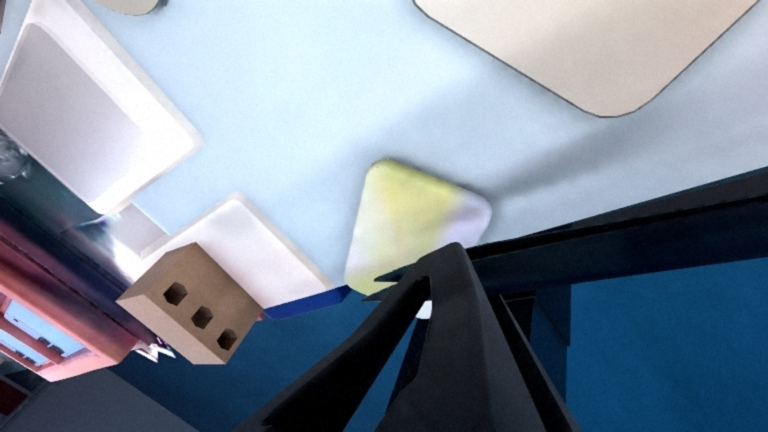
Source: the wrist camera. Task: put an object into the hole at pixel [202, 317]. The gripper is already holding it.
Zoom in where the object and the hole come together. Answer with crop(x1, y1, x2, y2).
crop(20, 12, 440, 432)
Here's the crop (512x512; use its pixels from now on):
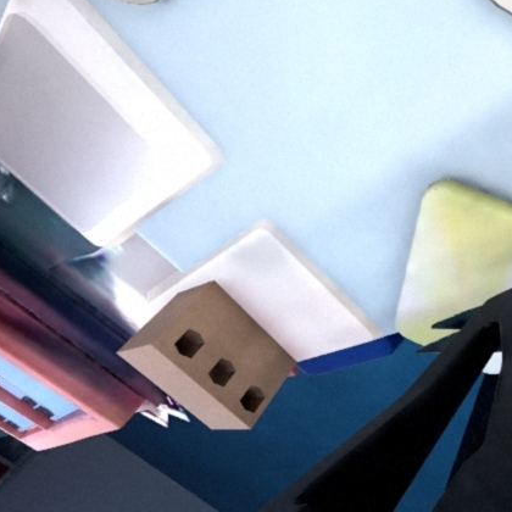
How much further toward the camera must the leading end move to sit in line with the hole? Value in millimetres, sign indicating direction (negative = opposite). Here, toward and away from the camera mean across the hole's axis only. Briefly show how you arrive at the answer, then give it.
Leading end at (425, 338), hole at (222, 372)
Gap along the axis ≈ 151.8 mm
Pushed straight in, it lands at (187, 373)
Its miss has a component of 35.4 px toward the camera
Scale that way ≈ 2.03 px/mm
Offset = 35.4 / 2.03 = 17.4 mm
Final answer: -17.4
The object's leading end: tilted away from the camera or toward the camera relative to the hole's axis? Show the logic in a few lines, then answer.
If it were straight, the object would be seen about 50° from end-on
It's seen about 38° from end-on
Its rear end leans 50 - 38 = 12° toward the camera, so its leading end points away from the camera
Final answer: Away
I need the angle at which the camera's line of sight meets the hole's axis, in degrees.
28°
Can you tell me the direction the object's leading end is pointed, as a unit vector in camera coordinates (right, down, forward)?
[-0.64, 0.24, 0.73]
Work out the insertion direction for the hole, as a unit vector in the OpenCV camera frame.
[-0.78, 0.22, 0.58]
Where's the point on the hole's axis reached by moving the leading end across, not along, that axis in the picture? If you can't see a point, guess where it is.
(459, 340)
